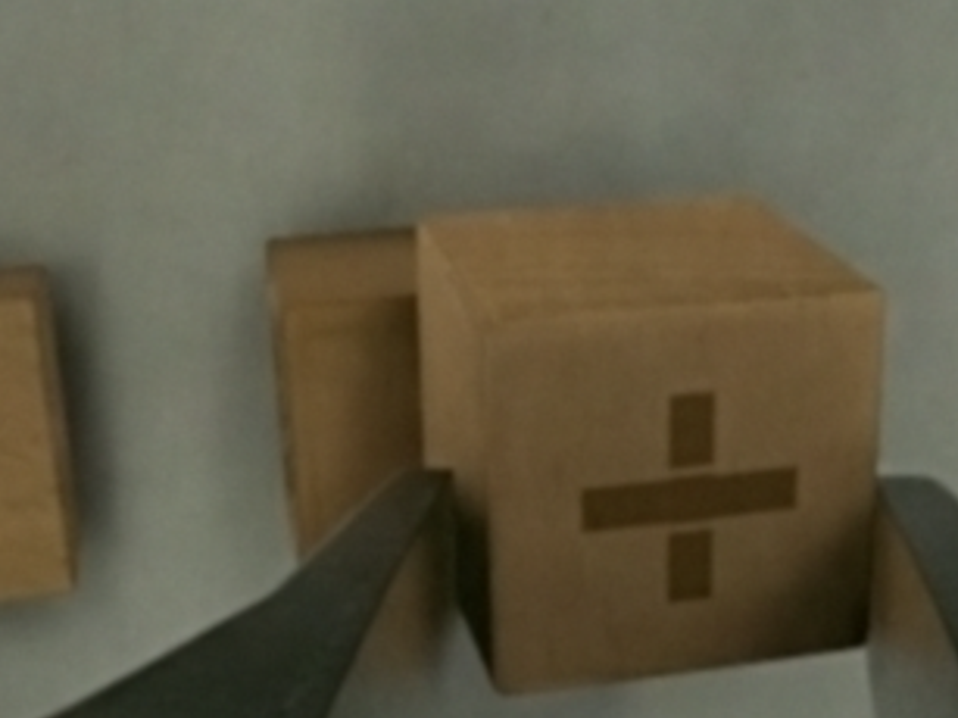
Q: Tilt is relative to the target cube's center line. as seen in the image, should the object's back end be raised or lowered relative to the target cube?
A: it should be raised.
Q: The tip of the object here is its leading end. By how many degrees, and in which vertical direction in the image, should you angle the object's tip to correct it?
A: 2.9° down
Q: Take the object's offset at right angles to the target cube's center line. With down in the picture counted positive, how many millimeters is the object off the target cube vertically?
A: -8.2 mm
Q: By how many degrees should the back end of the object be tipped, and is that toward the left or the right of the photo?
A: 1.8°, toward the left.
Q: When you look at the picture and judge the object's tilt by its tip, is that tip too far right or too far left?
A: The tip is too far left.
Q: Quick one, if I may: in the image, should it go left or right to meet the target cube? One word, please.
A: left
